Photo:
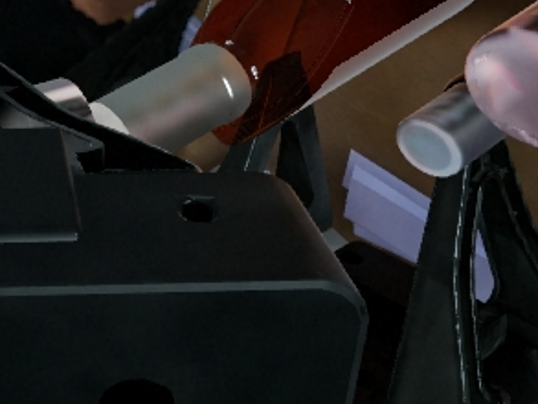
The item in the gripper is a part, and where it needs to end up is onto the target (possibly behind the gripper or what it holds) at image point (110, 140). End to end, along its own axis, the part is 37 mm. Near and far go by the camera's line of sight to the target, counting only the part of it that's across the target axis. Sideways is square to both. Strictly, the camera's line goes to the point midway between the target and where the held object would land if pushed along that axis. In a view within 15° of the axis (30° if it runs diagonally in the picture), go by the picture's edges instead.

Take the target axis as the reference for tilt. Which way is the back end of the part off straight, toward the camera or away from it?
Away from the camera, by 2°.
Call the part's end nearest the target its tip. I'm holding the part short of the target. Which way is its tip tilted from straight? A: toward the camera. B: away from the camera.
A
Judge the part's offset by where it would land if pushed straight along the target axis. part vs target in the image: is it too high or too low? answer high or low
high
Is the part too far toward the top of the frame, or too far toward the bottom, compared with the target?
Too far toward the top
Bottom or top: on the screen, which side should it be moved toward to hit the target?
bottom
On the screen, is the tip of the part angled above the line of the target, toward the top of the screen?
No
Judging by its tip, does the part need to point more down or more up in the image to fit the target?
up
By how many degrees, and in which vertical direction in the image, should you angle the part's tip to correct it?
11° up
